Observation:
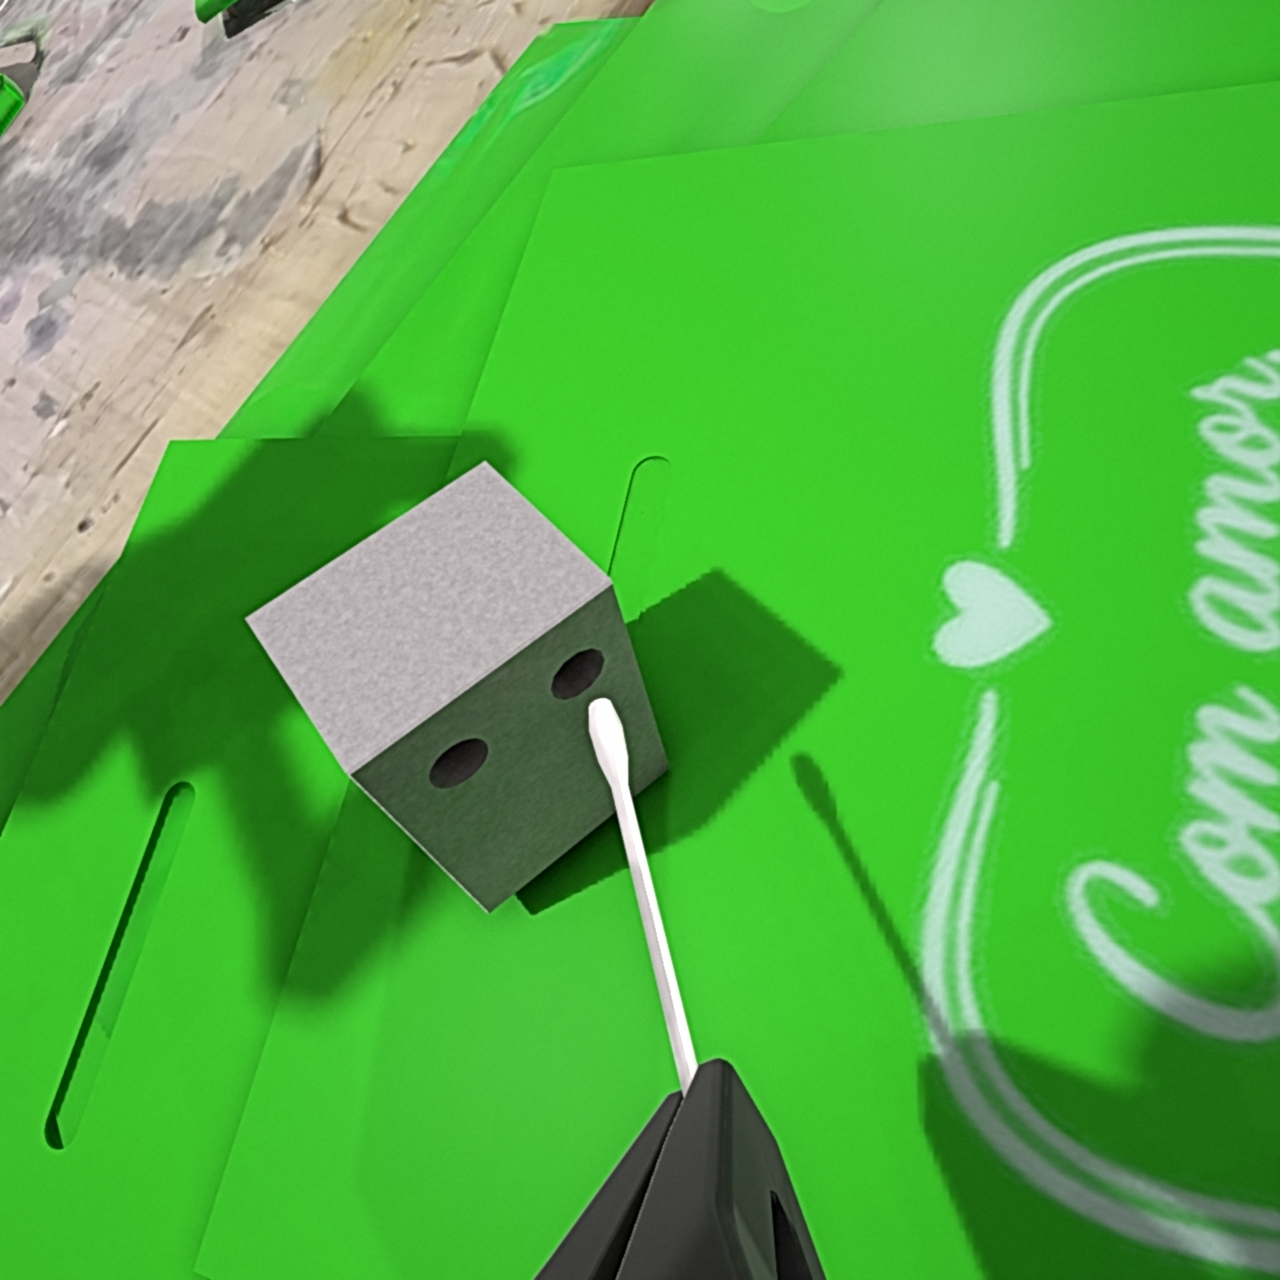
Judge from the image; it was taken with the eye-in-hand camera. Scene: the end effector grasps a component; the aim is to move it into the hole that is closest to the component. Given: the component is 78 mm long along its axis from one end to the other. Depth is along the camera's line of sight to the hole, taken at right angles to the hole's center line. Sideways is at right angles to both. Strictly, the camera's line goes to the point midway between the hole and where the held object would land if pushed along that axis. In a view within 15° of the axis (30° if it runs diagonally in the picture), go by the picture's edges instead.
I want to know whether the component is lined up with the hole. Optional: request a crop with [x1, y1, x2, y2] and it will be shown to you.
[520, 560, 850, 890]
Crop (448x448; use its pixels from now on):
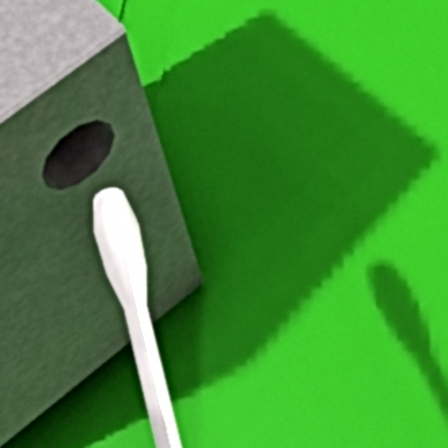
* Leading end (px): [106, 188]
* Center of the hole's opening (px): [78, 155]
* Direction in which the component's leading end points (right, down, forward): [-0.22, -0.75, 0.62]
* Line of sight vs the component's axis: 54.6°

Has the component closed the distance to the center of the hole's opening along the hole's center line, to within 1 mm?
No
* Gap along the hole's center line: 6 mm
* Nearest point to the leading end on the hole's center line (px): [110, 188]
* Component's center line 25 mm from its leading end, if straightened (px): [250, 342]
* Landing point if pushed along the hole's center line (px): [75, 155]

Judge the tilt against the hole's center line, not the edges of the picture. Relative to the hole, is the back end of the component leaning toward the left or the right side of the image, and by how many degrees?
Toward the left side, 23.6 degrees

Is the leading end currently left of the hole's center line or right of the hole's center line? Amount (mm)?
0 mm

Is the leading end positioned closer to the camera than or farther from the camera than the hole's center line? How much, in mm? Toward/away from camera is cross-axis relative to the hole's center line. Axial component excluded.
0 mm

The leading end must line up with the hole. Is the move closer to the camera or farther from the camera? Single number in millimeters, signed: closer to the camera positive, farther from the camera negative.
0
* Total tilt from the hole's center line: 25.1°
